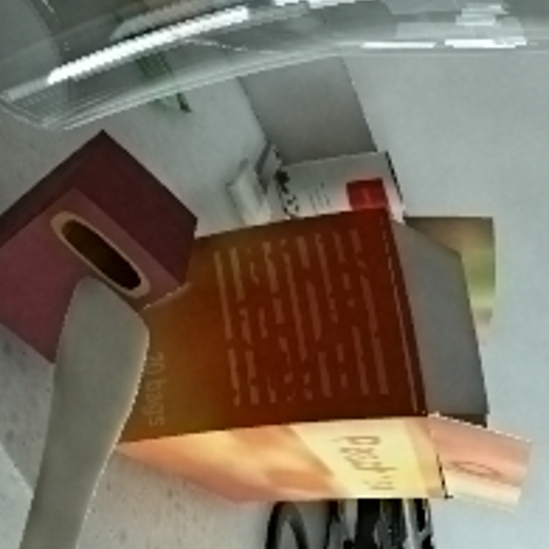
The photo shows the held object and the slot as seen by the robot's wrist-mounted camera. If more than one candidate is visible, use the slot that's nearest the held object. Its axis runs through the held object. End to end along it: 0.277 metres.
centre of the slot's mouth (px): [101, 255]
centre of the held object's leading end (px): [115, 304]
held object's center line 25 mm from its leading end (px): [100, 363]
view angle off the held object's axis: 33°
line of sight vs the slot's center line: 33°
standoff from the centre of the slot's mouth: 9 mm
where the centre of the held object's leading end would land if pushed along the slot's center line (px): [122, 284]
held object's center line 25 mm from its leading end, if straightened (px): [95, 366]

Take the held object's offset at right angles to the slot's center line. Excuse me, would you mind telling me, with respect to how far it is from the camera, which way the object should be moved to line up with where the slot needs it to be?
Nearer the camera

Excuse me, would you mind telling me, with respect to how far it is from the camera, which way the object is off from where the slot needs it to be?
Too far from the camera

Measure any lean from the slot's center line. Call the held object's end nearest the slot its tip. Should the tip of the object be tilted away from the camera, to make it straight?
No

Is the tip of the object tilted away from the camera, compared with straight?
Yes

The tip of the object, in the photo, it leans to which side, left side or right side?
left
